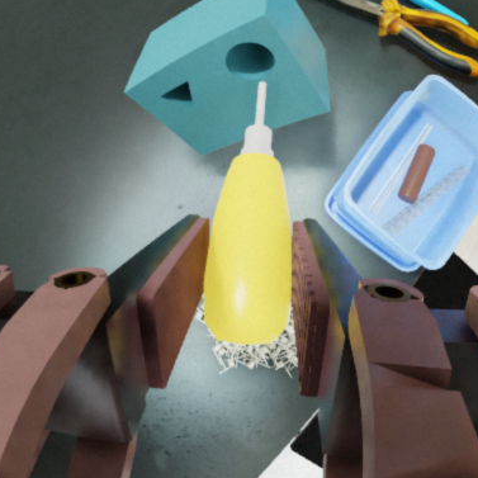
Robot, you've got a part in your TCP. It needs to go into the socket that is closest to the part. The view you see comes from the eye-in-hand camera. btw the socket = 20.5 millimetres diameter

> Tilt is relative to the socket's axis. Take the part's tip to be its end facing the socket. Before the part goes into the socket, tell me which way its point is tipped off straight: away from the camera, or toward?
Toward
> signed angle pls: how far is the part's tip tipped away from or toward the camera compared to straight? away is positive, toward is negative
-5.5°
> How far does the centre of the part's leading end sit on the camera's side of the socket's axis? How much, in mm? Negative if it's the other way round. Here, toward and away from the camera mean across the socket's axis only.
2.8
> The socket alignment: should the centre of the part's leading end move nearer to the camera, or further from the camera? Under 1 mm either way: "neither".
further
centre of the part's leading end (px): (262, 84)
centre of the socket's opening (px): (250, 61)
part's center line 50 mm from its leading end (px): (253, 197)
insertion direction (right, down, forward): [0.05, -0.96, 0.28]
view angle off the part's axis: 45.7 deg
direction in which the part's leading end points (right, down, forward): [0.05, -0.98, 0.19]
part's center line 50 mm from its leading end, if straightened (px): (252, 190)
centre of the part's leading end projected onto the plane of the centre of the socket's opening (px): (265, 58)
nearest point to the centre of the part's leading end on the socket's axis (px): (246, 87)
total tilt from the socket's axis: 5.5 deg
